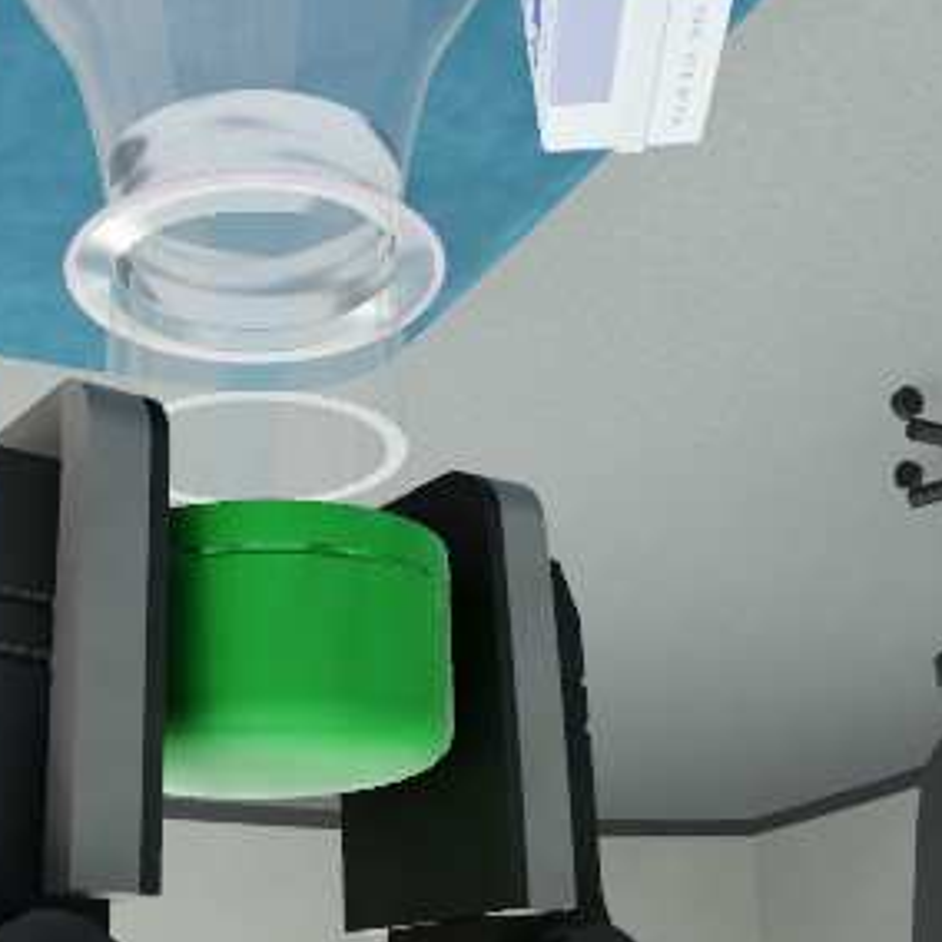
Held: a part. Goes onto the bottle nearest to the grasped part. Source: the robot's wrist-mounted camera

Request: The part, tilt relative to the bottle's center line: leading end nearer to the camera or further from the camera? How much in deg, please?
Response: 0°
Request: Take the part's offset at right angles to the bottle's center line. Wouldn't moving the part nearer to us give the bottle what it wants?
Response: Yes
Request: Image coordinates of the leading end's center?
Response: (259, 564)
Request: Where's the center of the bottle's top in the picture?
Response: (255, 455)
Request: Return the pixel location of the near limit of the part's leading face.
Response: (259, 497)
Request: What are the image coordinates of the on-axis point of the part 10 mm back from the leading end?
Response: (261, 682)
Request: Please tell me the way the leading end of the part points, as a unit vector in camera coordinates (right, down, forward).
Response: [0.01, -0.86, 0.51]
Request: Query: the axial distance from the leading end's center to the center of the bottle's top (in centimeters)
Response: 0.85
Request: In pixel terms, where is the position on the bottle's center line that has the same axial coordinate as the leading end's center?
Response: (255, 553)
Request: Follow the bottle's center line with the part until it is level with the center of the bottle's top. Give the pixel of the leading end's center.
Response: (259, 467)
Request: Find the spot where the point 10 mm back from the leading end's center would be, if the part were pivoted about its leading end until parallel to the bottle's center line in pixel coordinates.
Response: (259, 682)
